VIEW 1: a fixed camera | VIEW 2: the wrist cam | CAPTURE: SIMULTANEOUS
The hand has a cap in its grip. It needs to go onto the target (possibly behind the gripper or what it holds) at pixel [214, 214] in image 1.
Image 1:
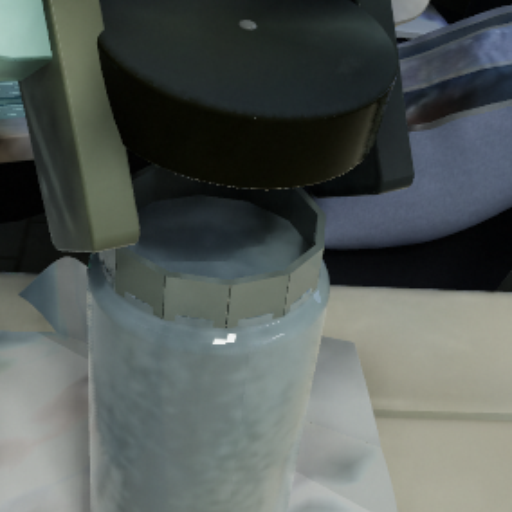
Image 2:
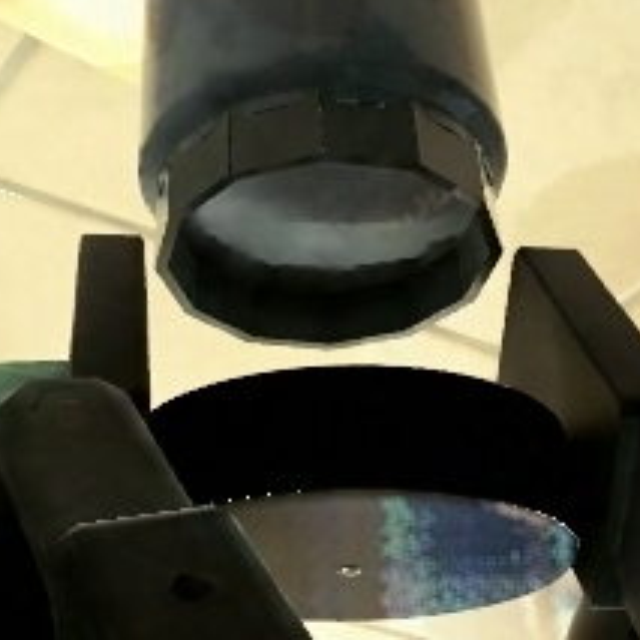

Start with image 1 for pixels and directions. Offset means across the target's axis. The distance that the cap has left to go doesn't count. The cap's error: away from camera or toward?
Toward the camera.

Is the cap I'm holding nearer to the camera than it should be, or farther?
It's nearer than it should be.

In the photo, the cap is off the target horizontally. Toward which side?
The right side

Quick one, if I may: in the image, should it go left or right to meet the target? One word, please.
left

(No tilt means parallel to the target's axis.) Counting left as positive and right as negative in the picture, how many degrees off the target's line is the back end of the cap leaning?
-4.5°

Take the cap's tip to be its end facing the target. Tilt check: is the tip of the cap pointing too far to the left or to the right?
left

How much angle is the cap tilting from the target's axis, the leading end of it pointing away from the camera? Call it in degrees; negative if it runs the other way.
6.3

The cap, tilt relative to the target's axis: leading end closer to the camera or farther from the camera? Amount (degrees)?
6.3 deg farther
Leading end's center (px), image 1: [233, 99]
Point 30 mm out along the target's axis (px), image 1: [229, 43]
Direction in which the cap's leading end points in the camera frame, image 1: [-0.15, 0.73, 0.66]
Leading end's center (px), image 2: [342, 447]
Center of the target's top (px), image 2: [327, 260]
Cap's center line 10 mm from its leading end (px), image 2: [347, 545]
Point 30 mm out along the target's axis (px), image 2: [346, 514]
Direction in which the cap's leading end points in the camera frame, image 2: [0.02, -0.84, 0.54]
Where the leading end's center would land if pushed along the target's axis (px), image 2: [329, 269]
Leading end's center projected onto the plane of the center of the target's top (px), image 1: [221, 219]
